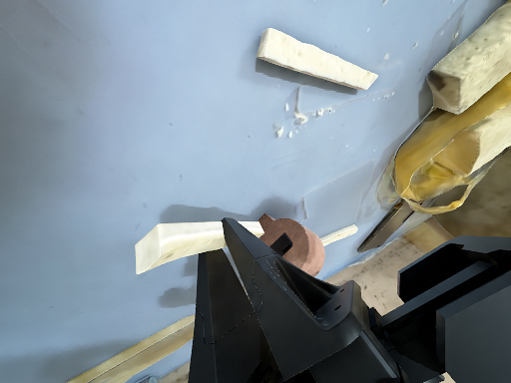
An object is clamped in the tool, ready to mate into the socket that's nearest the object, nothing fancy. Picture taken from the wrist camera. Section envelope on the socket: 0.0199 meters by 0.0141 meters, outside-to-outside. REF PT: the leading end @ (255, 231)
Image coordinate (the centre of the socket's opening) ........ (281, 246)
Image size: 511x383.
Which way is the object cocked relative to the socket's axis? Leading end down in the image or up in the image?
up
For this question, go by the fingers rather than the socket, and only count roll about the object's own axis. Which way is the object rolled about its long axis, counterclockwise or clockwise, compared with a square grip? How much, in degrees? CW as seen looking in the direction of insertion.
clockwise, 7°
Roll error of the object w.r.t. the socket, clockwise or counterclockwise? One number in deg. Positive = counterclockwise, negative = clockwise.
-12
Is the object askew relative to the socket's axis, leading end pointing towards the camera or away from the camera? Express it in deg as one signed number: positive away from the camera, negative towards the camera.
17
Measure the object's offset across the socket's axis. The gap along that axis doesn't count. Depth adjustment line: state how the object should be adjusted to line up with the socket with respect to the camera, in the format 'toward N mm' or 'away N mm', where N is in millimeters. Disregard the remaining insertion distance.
toward 6.5 mm
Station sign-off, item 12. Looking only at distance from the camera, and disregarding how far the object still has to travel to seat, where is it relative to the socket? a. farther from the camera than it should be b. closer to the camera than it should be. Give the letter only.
a
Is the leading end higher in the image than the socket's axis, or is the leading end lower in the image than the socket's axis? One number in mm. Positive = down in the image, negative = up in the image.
-3.5
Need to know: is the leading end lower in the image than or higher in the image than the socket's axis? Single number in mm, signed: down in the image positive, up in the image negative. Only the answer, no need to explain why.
-3.5
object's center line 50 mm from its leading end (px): (221, 236)
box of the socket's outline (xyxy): [271, 234, 290, 258]
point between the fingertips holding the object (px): (215, 228)
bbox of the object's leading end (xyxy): [245, 221, 265, 242]
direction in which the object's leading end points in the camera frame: [0.42, 0.13, 0.90]
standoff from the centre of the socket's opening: 35.9 mm
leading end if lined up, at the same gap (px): (259, 238)
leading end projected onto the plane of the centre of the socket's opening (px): (276, 240)
